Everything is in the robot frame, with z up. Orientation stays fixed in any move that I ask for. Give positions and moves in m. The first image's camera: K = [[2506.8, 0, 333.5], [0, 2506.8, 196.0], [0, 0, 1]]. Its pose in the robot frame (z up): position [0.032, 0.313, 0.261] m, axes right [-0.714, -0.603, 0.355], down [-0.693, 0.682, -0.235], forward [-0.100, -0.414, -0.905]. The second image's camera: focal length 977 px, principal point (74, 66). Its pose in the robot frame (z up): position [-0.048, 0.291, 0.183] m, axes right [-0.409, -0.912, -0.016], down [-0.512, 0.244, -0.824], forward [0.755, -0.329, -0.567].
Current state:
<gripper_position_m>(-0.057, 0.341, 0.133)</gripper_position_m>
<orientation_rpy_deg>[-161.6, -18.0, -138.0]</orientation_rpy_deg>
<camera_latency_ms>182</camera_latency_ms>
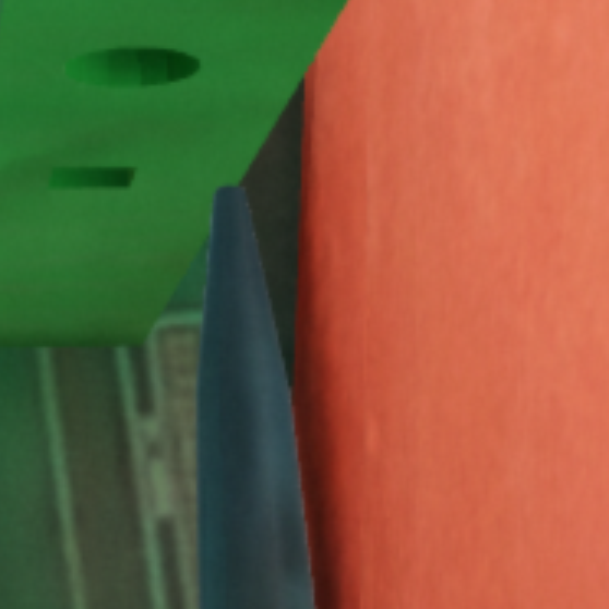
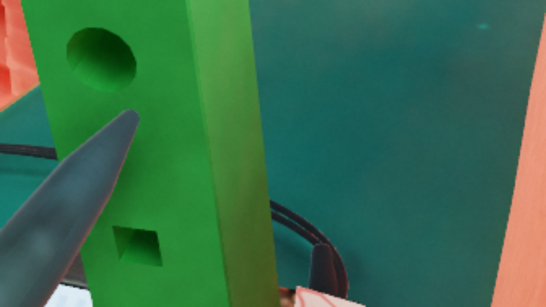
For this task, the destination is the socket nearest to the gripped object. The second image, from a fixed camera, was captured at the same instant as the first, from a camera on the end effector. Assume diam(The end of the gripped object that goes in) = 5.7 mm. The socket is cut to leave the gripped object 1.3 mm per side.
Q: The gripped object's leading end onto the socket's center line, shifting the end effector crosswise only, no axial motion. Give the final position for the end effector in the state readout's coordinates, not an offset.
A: (-0.053, 0.345, 0.134)
